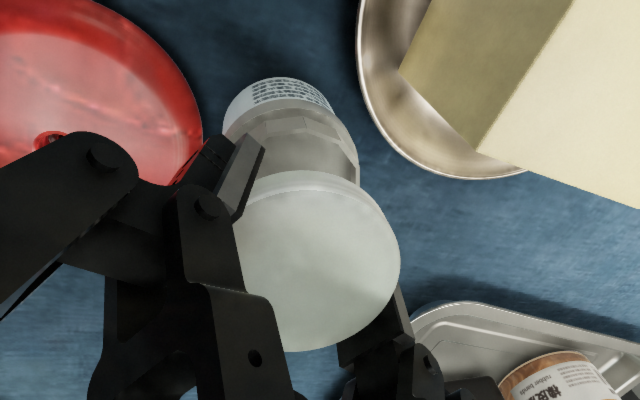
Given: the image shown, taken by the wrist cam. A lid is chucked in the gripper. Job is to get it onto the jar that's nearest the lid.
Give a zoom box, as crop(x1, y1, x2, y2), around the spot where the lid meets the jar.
crop(150, 90, 450, 390)
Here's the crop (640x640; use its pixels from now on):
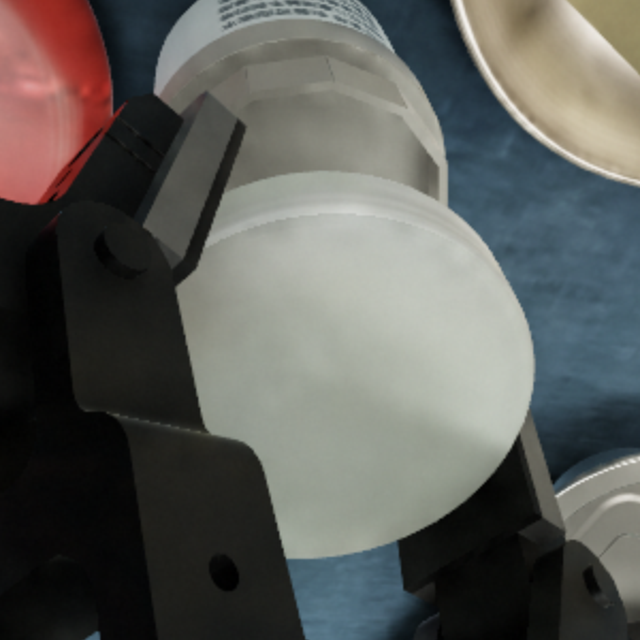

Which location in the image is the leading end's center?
(316, 353)

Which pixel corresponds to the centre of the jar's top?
(307, 216)

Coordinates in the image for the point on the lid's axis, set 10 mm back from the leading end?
(324, 402)

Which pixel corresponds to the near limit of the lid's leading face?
(277, 174)

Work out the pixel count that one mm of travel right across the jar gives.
6.4

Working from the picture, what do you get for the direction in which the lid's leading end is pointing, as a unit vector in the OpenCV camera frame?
[-0.14, -0.47, 0.87]

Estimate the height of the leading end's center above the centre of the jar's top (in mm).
28

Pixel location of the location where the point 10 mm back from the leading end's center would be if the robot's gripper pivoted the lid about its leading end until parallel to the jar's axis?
(327, 409)

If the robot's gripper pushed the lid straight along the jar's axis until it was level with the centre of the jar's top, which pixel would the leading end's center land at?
(291, 230)

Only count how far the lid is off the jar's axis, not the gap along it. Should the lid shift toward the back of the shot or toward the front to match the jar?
Toward the front

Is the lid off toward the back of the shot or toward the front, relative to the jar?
Toward the back

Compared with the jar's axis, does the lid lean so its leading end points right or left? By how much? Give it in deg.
1° right

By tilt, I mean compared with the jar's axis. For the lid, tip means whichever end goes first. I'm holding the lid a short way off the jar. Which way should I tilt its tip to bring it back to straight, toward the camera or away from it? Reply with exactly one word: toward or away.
toward

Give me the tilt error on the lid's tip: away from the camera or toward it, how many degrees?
Away from the camera, 7°

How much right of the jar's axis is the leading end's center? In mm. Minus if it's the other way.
-3
